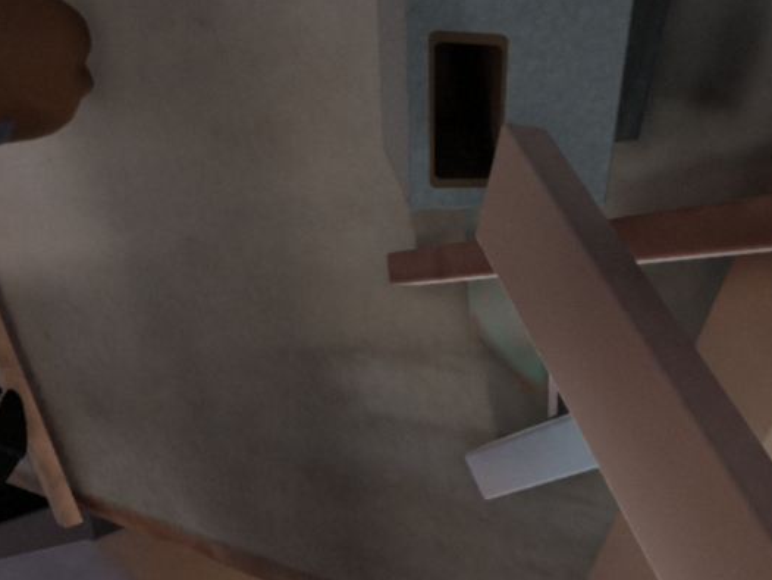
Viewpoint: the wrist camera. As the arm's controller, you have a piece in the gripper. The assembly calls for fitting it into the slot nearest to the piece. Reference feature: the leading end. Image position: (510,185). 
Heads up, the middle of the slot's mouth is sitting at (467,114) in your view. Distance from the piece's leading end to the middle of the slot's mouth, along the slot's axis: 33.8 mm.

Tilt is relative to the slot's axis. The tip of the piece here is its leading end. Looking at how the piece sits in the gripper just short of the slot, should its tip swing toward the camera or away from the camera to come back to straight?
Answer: Its tip should swing 3° away from the camera.
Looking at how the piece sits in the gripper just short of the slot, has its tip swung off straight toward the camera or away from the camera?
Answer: Its tip has swung 3° toward the camera.
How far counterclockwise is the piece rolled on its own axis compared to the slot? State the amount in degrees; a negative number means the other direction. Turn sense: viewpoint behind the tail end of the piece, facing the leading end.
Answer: -10
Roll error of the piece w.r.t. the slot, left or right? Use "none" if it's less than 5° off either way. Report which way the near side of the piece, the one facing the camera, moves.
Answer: right
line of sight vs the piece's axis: 35°
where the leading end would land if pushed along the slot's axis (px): (469,113)
